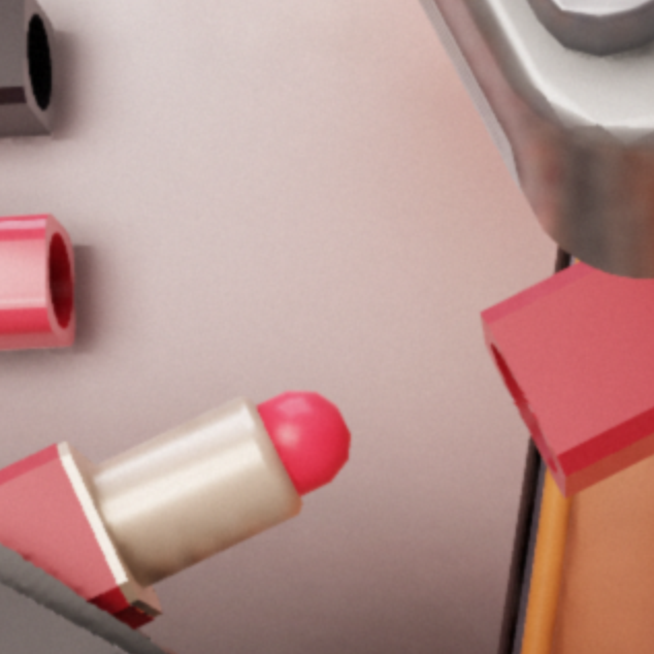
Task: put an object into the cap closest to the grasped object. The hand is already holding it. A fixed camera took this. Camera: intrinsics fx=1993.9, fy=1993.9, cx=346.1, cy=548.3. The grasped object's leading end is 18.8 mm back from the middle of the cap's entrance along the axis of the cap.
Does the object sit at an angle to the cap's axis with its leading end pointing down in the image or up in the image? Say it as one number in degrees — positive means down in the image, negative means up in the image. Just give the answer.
1
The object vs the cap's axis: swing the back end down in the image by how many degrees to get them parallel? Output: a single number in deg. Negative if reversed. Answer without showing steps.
1
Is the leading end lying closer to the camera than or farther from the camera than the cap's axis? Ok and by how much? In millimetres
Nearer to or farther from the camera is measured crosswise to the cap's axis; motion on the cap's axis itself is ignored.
Can't tell exactly from this view: probably between 2.0 mm farther and 15.0 mm farther. I'd look again from closer, or from another side.
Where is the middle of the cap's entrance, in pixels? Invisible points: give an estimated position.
(523, 408)
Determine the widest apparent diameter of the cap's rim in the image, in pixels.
146
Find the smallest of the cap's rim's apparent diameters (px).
11
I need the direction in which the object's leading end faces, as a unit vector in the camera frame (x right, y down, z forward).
[0.90, -0.43, -0.01]
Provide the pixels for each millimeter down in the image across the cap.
8.8
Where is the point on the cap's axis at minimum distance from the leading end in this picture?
(375, 483)
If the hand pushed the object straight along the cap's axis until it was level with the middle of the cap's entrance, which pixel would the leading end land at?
(488, 346)
